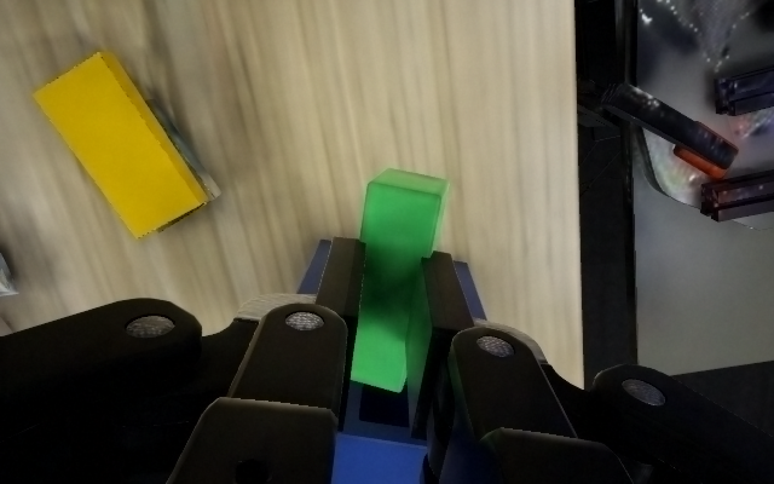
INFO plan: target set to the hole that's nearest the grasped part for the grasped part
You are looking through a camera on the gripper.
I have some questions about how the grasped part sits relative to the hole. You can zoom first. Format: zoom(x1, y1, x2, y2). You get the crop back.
zoom(220, 90, 590, 460)
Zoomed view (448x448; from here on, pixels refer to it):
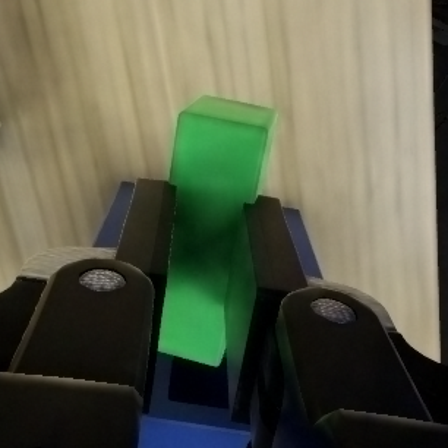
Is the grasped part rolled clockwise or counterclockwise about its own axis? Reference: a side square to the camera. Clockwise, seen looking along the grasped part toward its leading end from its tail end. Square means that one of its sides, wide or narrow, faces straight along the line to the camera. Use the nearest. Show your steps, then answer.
Across its leading end, its midline runs from (153, 328) to (226, 348)
Square to the camera, that would run from (152, 331) to (226, 345)
So it's rolled about 9° clockwise
So: Clockwise
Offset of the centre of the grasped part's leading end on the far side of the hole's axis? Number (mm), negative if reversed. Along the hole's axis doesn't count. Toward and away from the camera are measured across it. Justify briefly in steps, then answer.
Leading end at (189, 338), hole at (210, 379)
Gap along the axis ≈ 8.0 mm
Pushed straight in, it lands at (183, 369)
Its miss has a component of 3.7 px farther from the camera
Scale that way ≈ 3.01 px/mm
Offset = 3.7 / 3.01 = 1.2 mm
So: +1.2
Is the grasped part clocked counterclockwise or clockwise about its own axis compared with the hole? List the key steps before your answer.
Across its leading end, its midline runs from (153, 328) to (226, 348)
Matched to the hole, that would run from (151, 332) to (227, 343)
So it's rolled about 13° clockwise
So: Clockwise
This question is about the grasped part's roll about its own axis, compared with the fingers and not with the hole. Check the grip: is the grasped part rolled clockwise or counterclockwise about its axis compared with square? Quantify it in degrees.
Clockwise, 14°
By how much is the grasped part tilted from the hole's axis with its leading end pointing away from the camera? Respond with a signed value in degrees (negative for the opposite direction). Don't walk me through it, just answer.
0
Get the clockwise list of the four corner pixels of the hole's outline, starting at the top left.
(173, 349), (247, 360), (252, 413), (167, 400)
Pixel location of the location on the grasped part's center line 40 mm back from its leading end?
(222, 156)
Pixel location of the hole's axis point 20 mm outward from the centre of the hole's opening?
(227, 296)
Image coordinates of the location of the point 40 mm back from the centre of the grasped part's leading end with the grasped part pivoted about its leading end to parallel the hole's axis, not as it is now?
(223, 156)
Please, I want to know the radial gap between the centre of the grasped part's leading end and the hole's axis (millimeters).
6.0 mm
